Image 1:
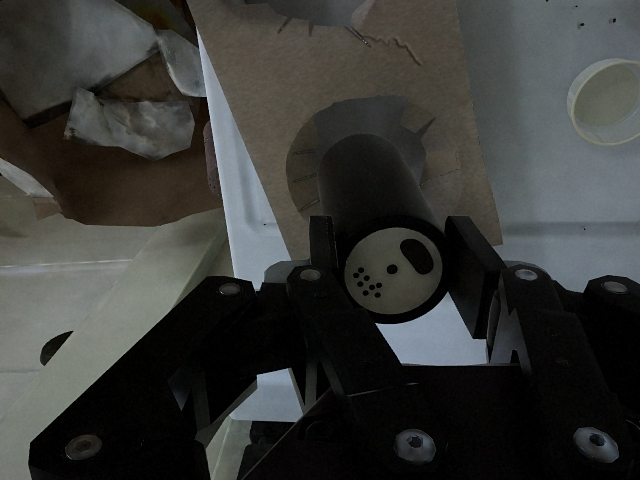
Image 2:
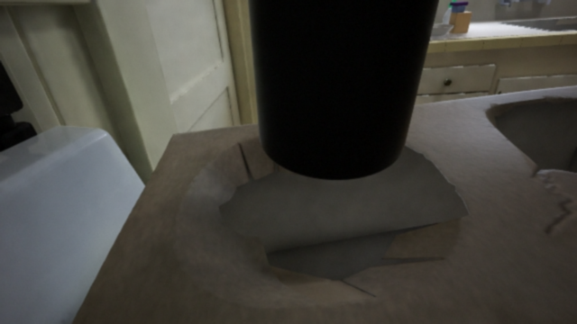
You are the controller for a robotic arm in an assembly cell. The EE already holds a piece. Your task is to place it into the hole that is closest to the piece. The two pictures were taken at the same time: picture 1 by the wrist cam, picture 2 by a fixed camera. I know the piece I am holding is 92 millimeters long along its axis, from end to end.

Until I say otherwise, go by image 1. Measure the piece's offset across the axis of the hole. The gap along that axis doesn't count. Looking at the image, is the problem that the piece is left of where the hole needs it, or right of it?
It's left of it.
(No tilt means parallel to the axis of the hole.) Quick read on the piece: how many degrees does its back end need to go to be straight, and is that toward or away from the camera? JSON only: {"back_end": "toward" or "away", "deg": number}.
{"back_end": "away", "deg": 4.7}
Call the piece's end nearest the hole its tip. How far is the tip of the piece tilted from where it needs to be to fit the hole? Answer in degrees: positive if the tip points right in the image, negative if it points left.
-8.0°
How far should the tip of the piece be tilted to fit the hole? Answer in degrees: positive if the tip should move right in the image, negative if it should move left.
+8.0°
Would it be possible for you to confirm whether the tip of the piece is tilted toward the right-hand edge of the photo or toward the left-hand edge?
It is tilted toward the left-hand edge.
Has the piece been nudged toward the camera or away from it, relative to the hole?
Toward it
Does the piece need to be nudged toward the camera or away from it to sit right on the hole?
Away from it
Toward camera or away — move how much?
5.2 mm away from the camera.
